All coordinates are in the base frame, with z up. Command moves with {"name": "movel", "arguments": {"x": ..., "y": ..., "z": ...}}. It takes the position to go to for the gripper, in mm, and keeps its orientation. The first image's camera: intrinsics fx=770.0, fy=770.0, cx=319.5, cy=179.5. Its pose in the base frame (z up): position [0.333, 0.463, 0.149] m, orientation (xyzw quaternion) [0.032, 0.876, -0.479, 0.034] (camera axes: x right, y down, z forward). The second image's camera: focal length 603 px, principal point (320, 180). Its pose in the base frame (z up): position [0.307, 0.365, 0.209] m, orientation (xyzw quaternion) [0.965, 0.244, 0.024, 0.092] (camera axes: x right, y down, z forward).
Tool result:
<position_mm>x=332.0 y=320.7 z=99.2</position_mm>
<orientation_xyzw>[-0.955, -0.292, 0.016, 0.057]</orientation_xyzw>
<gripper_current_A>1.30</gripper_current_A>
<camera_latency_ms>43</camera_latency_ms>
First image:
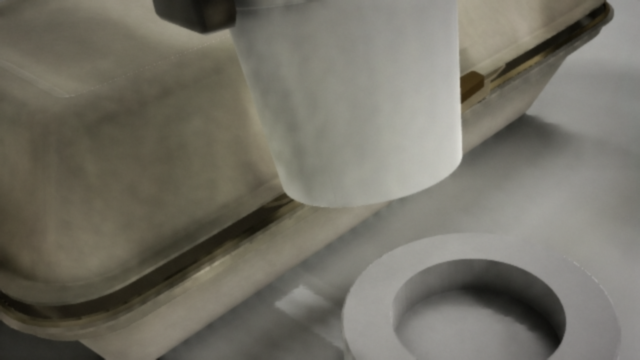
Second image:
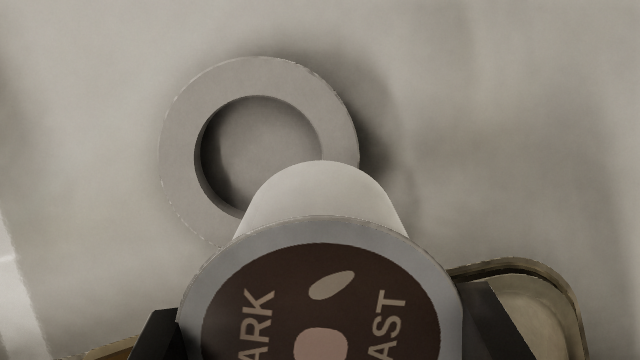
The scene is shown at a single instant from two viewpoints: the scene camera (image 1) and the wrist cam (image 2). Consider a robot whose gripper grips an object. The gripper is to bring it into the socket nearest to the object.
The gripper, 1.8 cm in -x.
{"name": "movel", "arguments": {"x": 314.0, "y": 320.7, "z": 99.2}}
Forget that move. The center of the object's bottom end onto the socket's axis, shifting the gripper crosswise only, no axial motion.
{"name": "movel", "arguments": {"x": 310.0, "y": 321.0, "z": 99.2}}
